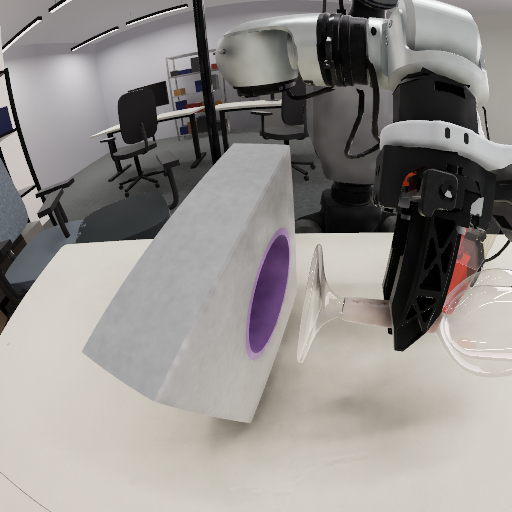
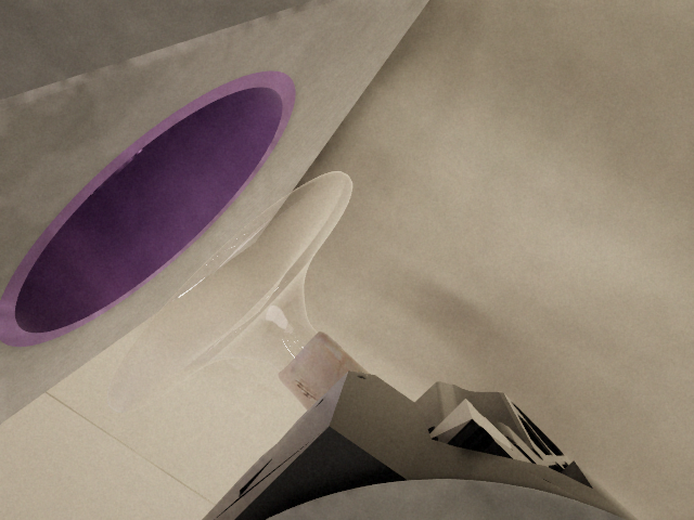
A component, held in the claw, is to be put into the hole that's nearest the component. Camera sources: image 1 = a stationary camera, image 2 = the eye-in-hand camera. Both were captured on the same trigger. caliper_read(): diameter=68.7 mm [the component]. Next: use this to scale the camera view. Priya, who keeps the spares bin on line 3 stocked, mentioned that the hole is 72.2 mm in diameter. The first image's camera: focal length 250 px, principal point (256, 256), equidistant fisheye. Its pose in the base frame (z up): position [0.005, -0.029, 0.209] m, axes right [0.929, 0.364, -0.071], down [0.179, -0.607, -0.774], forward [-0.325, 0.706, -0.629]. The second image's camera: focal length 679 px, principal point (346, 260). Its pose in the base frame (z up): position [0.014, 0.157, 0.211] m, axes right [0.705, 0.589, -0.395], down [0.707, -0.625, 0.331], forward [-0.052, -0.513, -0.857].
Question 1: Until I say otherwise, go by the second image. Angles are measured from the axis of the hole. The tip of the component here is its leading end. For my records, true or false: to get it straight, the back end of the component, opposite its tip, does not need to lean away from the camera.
False
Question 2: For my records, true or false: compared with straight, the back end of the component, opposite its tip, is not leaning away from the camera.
True
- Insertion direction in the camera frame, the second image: [-0.71, -0.71, 0.05]
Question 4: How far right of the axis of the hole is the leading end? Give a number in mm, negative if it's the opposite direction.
0
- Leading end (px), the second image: (235, 289)
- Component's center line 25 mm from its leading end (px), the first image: (352, 309)
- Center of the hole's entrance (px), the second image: (162, 214)
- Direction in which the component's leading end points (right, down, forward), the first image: [-0.94, -0.12, 0.31]
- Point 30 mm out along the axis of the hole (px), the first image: (322, 305)
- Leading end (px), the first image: (309, 303)
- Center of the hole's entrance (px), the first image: (272, 294)
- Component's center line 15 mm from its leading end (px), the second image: (284, 338)
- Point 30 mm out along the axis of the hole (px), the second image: (259, 313)
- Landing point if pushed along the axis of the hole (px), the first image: (272, 295)
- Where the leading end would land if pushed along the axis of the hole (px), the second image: (162, 215)
